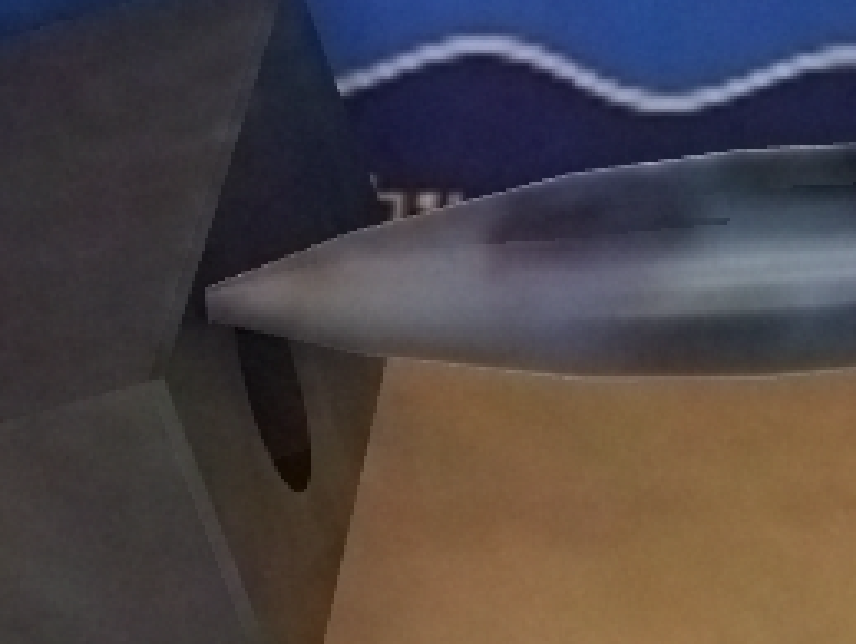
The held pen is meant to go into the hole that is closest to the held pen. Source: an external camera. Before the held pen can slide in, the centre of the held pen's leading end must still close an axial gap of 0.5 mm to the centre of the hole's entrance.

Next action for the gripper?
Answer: Tilt the held pen's rear end 11° up in the image and 11° closer to the camera, pivoting on its leading end. Move the held pen 0.0042 m down in the image and 0.0097 m farther from the camera. Then push it straight in.

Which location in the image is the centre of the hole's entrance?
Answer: [273, 385]

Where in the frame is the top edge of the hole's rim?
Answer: [243, 275]

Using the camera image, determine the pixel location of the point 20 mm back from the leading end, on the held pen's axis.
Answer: [675, 269]

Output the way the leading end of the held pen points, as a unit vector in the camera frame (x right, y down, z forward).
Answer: [-1.00, 0.07, -0.01]

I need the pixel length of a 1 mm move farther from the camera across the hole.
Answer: 5.4

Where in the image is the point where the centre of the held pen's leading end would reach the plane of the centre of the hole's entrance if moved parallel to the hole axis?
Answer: [195, 307]

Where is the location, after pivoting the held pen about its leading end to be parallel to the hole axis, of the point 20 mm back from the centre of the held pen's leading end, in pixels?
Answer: [653, 178]
